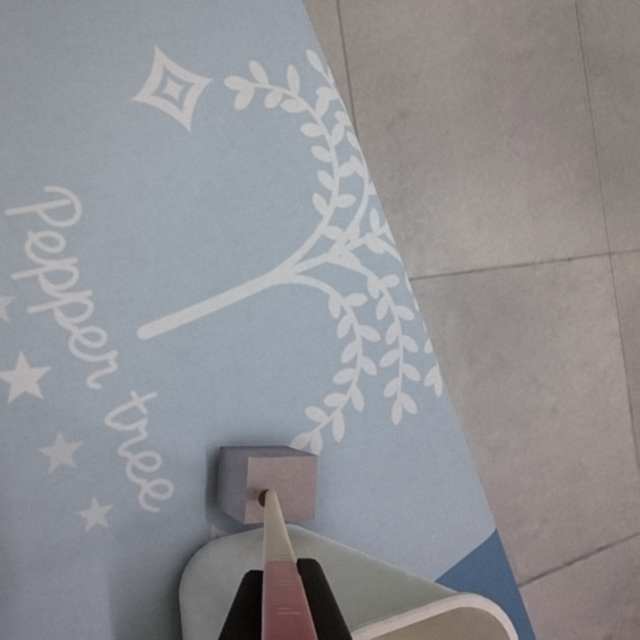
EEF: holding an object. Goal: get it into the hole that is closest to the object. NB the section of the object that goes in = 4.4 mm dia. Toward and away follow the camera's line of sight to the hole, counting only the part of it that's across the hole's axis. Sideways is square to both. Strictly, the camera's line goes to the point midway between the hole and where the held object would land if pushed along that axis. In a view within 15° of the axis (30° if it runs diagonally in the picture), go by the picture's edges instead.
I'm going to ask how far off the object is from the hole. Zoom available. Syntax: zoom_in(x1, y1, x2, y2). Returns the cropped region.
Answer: zoom_in(240, 440, 340, 540)
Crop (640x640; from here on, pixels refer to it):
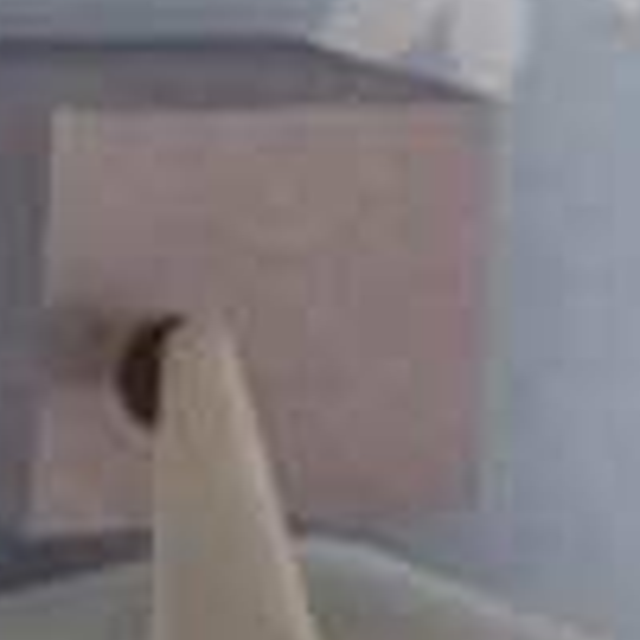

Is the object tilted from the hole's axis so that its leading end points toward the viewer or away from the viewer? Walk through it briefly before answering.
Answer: Leading end at (197, 353)
50 mm back along its center line: (207, 443)
If it were straight, that would be at (603, 548)
The difference has a component of 360.2 px toward the viewer
At about 17.98 px/mm, that's 360.2 / 17.98 = 20.0 mm
Its tail end leans asin(20.0 / 50) = 24° that way, so its leading end points away from the viewer
Answer: Away

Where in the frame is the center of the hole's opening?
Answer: (170, 373)

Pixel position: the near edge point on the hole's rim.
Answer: (124, 350)

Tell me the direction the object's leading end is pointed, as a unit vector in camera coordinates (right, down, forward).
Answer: [-0.08, 0.17, 0.98]

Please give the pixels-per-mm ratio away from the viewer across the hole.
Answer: 14.9

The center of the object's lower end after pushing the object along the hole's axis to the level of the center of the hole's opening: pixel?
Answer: (172, 341)

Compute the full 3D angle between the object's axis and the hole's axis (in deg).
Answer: 24 degrees
